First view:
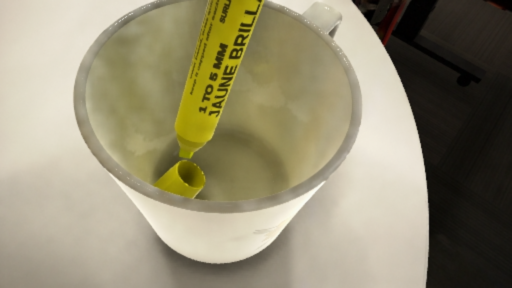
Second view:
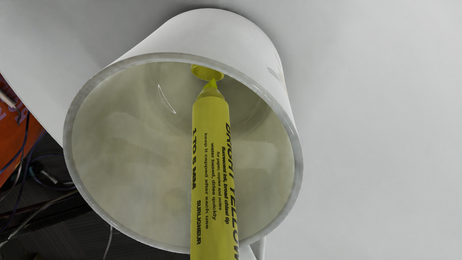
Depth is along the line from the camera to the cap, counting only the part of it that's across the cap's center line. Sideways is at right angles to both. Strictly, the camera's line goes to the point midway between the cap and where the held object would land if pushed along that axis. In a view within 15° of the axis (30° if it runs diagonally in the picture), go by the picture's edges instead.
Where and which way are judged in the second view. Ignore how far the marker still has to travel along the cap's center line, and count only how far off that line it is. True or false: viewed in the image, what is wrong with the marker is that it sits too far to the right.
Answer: True
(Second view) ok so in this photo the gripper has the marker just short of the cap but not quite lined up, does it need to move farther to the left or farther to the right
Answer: farther to the left
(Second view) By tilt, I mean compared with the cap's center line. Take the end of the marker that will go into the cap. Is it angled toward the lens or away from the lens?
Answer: Away from the lens
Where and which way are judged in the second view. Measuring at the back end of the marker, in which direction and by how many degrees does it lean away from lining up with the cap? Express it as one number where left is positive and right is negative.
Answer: -10°
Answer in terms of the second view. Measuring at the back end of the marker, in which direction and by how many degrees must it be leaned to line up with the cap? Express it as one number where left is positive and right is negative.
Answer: +10°
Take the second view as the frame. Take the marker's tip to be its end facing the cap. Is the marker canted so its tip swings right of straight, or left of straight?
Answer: Left
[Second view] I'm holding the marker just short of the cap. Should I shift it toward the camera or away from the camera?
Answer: I should shift it away from the camera.
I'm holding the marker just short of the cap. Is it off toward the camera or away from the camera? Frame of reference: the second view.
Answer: It's off toward the camera.
